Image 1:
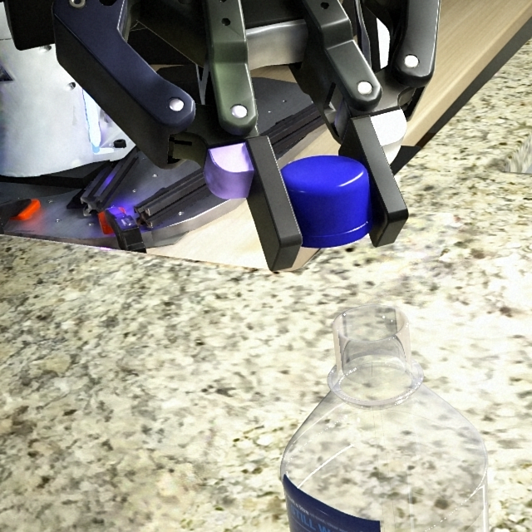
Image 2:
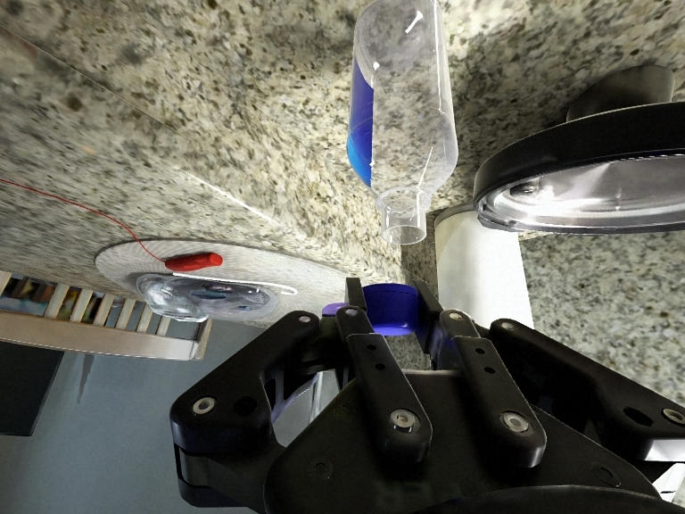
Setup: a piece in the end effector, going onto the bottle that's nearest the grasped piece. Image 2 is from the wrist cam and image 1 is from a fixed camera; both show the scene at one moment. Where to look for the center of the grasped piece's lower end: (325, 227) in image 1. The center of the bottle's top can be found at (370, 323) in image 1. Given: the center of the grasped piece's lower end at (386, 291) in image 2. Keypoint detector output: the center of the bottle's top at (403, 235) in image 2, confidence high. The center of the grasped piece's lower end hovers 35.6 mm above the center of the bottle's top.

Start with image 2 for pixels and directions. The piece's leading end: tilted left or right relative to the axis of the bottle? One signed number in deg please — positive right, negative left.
-2

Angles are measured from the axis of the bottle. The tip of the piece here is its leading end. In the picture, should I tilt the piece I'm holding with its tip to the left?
No

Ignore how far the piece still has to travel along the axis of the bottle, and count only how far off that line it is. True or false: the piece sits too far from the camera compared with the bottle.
False
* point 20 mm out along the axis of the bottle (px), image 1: (365, 269)
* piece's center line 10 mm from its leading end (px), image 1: (322, 198)
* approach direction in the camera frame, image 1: [0.12, 0.88, 0.45]
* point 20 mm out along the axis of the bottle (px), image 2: (404, 268)
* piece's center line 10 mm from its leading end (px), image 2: (387, 311)
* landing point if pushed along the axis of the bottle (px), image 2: (387, 229)
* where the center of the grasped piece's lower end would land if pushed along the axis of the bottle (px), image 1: (335, 324)
